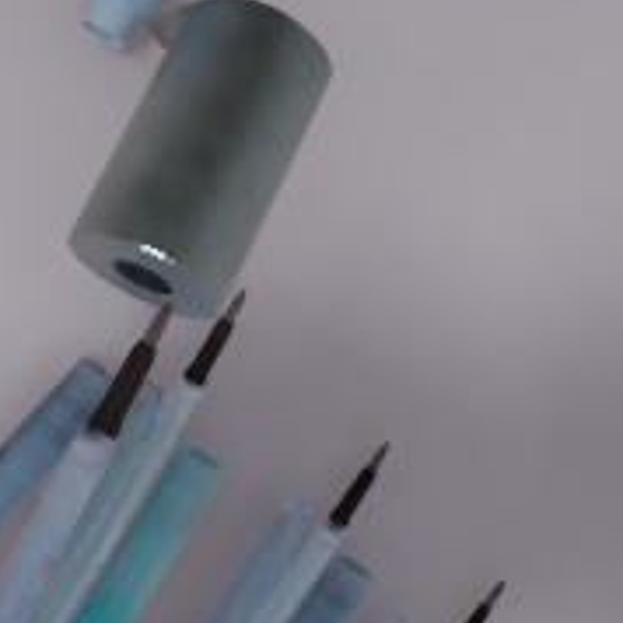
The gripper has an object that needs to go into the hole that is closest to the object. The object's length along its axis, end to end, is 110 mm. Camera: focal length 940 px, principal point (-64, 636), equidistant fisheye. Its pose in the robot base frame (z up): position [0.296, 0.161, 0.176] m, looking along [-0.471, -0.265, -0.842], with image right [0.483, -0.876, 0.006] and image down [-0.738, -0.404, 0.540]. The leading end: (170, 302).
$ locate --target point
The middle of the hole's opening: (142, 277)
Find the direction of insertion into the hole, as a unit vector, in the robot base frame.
[0.94, 0.00, -0.35]

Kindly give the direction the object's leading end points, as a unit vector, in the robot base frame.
[0.93, -0.03, -0.36]

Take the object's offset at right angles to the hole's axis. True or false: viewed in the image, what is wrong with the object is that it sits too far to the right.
True

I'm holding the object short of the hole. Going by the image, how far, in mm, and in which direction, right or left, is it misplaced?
4.9 mm, right

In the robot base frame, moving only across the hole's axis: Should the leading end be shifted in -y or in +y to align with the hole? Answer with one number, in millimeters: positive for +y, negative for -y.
4.4

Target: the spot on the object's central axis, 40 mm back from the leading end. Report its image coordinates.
(31, 560)

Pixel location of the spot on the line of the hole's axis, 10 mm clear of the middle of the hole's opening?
(111, 339)

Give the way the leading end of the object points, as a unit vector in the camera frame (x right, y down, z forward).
[0.47, -0.87, -0.13]

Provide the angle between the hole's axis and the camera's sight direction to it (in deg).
73°

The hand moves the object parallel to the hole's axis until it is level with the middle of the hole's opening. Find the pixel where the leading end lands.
(175, 292)

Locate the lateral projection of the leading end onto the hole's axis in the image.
(137, 287)
